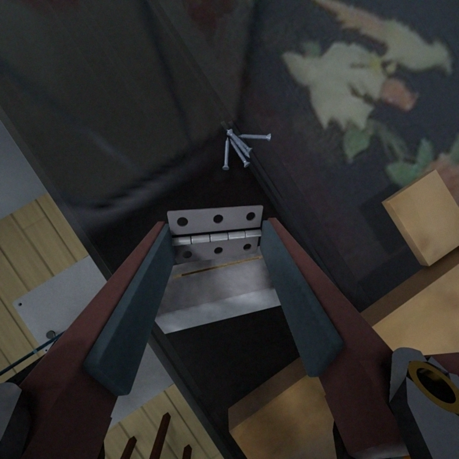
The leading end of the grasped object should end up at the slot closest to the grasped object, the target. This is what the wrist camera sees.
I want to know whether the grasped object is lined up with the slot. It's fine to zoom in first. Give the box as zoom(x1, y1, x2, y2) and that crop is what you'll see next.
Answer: zoom(120, 180, 260, 320)
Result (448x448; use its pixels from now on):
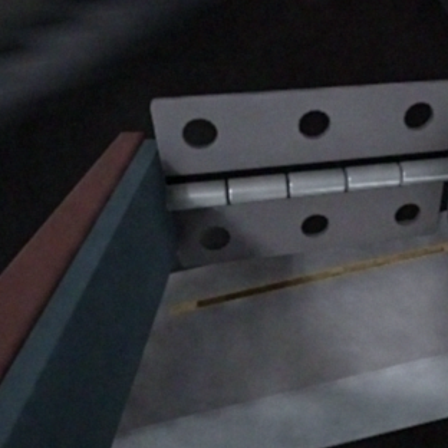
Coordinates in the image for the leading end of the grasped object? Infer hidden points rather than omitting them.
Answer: (315, 248)
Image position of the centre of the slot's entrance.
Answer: (321, 275)
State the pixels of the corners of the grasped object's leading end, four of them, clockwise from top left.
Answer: (181, 264), (433, 231), (435, 234), (181, 268)
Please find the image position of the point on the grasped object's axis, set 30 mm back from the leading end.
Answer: (314, 106)
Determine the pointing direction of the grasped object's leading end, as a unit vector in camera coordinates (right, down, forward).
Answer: [-0.03, 0.86, 0.52]
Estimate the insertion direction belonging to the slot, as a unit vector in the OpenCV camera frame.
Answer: [0.16, 0.84, 0.52]
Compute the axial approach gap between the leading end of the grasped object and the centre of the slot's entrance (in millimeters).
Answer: 6.5 mm
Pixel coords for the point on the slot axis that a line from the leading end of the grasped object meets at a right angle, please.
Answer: (314, 251)
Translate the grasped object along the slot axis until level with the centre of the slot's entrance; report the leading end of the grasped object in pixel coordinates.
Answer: (321, 273)
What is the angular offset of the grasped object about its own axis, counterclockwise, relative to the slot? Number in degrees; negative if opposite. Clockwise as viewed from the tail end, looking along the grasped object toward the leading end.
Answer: 4
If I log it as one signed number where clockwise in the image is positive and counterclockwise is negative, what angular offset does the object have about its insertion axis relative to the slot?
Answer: -4°
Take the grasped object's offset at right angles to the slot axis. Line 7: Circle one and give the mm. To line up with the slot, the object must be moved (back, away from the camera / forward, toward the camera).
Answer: Forward, toward the camera, 0.7 mm
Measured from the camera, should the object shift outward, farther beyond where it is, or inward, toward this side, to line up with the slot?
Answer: Inward
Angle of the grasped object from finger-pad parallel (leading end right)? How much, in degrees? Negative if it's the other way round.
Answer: -2
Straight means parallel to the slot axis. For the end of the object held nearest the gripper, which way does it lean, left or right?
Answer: right
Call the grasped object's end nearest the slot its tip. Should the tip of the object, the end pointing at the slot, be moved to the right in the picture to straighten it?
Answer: Yes
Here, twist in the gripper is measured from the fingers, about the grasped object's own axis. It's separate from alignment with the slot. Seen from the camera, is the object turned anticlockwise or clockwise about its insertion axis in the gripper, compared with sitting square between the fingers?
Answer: Anticlockwise
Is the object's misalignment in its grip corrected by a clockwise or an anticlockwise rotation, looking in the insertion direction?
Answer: Clockwise
